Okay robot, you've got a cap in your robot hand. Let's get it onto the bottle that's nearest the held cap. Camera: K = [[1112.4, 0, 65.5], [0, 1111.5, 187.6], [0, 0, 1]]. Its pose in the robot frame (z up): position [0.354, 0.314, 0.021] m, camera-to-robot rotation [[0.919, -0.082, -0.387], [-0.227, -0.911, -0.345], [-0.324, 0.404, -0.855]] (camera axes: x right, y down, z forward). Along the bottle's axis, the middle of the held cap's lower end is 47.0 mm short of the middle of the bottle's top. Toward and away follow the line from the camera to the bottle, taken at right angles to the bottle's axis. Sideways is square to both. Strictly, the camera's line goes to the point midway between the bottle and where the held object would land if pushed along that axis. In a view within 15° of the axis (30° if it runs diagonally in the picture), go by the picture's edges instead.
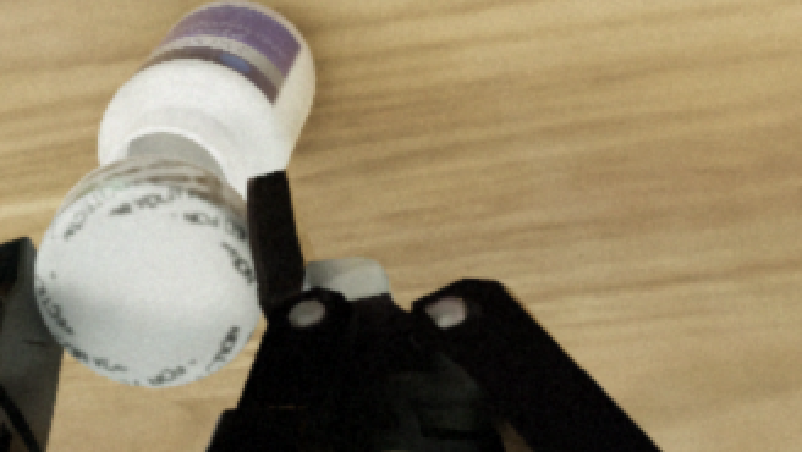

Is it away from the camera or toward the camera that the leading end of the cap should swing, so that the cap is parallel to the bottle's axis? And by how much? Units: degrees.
toward, 6 degrees
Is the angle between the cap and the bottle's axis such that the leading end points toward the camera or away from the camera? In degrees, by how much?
away, 6 degrees
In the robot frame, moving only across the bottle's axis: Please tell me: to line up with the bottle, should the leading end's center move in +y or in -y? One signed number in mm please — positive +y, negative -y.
-7.7
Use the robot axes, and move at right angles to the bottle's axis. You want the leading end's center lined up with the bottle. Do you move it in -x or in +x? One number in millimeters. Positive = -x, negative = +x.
11.6
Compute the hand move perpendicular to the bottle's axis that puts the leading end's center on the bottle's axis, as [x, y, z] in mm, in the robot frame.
[-11.6, -7.7, 0.0]
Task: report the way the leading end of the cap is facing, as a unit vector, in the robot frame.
[-0.15, -0.02, -0.99]
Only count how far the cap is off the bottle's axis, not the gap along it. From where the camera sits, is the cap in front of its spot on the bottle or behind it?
in front
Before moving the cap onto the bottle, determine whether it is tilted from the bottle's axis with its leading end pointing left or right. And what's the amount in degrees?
left, 6 degrees
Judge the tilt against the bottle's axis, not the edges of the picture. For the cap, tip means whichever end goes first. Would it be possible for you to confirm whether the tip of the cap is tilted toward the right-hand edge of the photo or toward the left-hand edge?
It is tilted toward the left-hand edge.
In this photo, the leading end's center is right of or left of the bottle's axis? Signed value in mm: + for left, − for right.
-4.3
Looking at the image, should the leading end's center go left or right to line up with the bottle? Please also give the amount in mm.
left, 4.3 mm
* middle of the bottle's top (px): [167, 189]
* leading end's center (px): [156, 249]
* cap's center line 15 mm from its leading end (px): [147, 286]
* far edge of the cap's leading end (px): [110, 329]
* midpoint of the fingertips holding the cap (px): [151, 240]
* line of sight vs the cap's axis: 26 degrees
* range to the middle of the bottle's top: 25.5 cm
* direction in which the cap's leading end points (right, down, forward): [0.18, -0.37, 0.91]
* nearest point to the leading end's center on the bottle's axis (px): [106, 289]
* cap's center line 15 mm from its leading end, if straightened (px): [134, 288]
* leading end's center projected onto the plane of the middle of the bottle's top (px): [210, 153]
